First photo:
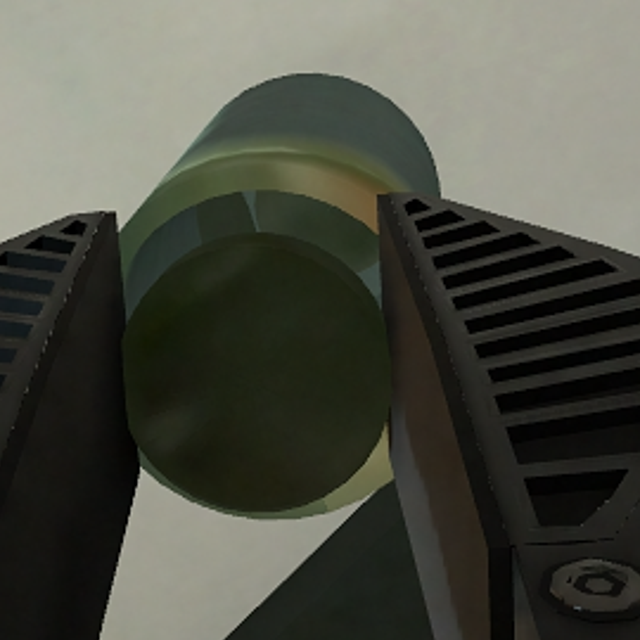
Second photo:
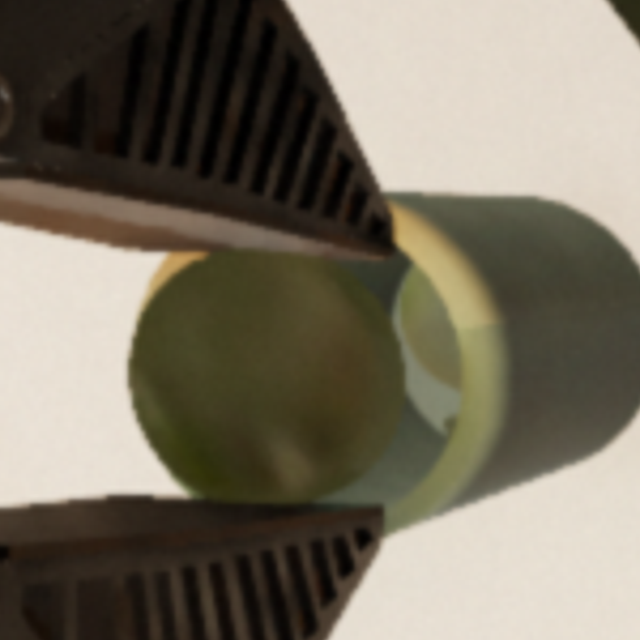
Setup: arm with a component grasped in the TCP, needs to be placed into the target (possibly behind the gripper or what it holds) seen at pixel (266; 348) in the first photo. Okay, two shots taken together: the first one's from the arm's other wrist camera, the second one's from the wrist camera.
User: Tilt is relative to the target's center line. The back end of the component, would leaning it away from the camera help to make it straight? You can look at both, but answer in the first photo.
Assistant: Yes
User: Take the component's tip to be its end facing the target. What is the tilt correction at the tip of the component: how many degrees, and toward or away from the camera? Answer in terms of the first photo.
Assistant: 2° toward the camera
